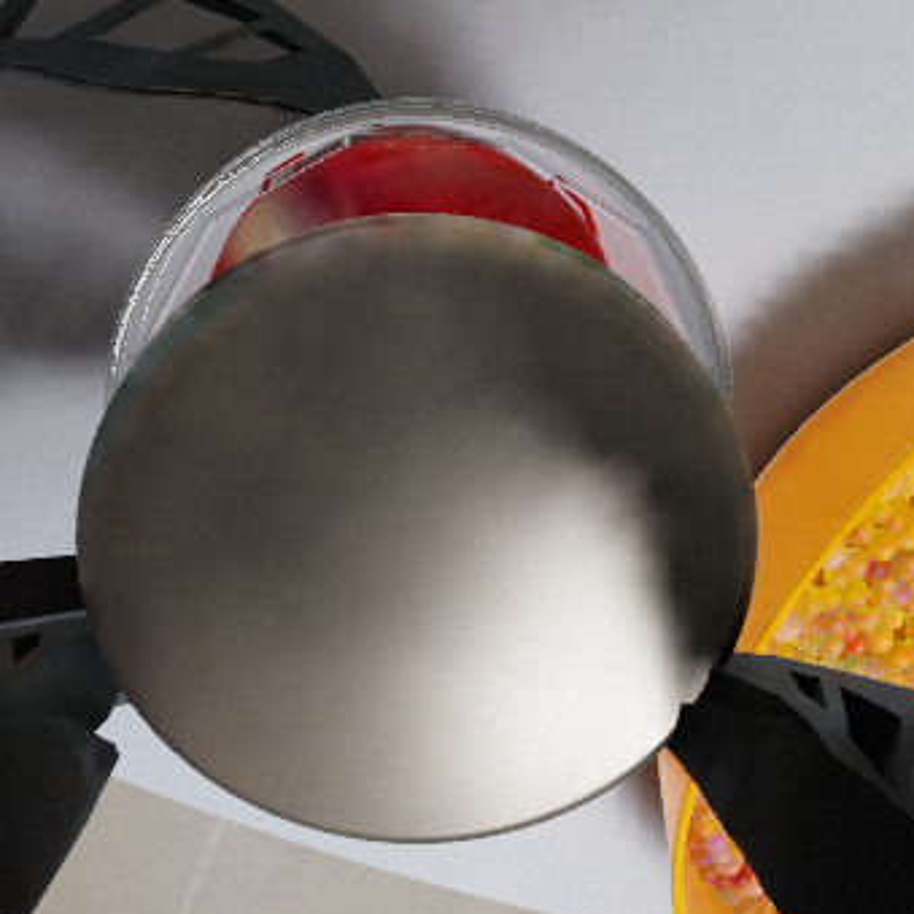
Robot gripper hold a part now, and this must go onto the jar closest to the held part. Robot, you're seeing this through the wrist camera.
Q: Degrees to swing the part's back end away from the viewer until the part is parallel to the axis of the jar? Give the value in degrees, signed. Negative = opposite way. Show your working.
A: Leading end at (417,556)
10 mm back along its center line: (417,594)
If it were straight, that would be at (419,594)
The difference has a component of 0.2 px toward the viewer
At about 7.46 px/mm, that's 0.2 / 7.46 = 0.0 mm
Its back end leans asin(0.0 / 10) = 0° that way
Final answer: 0

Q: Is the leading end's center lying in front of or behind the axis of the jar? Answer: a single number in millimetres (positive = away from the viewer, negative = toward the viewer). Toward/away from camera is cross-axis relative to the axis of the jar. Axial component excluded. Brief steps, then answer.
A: Leading end at (417,556), jar at (421,442)
Gap along the axis ≈ 3.7 mm
Pushed straight on, it lands at (416,543)
Its miss has a component of 101.1 px away from the viewer
Scale that way ≈ 7.23 px/mm
Offset = 101.1 / 7.23 = 14.0 mm
Final answer: +14.0

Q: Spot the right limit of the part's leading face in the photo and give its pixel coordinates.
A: (742,531)

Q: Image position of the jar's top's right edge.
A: (737,419)

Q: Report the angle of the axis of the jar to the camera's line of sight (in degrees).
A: 19°

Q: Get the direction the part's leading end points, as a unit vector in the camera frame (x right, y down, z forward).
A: [0.03, -0.34, 0.94]
